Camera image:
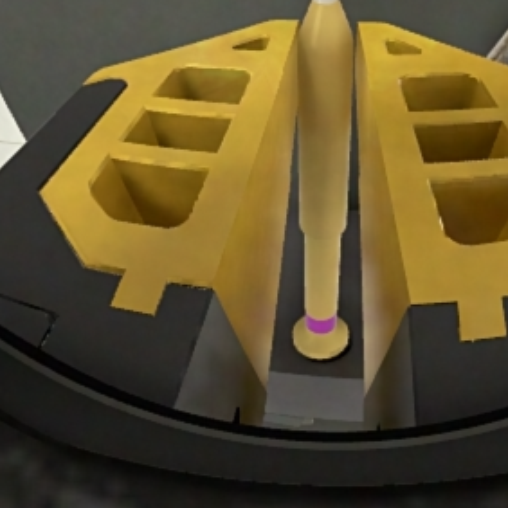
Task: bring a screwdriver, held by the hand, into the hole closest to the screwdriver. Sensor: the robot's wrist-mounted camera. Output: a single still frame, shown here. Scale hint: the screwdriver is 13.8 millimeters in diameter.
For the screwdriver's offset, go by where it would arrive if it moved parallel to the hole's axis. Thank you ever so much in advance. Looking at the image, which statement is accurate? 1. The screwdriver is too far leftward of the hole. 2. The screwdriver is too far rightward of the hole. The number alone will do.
1
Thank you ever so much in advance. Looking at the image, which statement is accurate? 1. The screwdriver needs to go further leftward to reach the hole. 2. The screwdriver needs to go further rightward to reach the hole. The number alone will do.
2
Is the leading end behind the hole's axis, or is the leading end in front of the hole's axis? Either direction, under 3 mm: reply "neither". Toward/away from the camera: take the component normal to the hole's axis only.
in front
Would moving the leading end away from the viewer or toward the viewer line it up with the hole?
away
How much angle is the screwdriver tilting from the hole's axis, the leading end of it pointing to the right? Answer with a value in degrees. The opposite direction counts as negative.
-9
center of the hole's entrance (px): (325, 340)
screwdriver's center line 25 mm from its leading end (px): (321, 288)
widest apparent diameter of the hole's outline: 56 px
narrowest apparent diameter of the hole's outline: 43 px
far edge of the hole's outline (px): (318, 320)
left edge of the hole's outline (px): (297, 347)
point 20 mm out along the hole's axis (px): (313, 304)
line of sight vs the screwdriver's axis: 31°
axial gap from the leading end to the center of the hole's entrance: 0.0074 m
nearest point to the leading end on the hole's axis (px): (321, 328)
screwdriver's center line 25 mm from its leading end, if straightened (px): (304, 290)
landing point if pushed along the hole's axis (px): (324, 351)
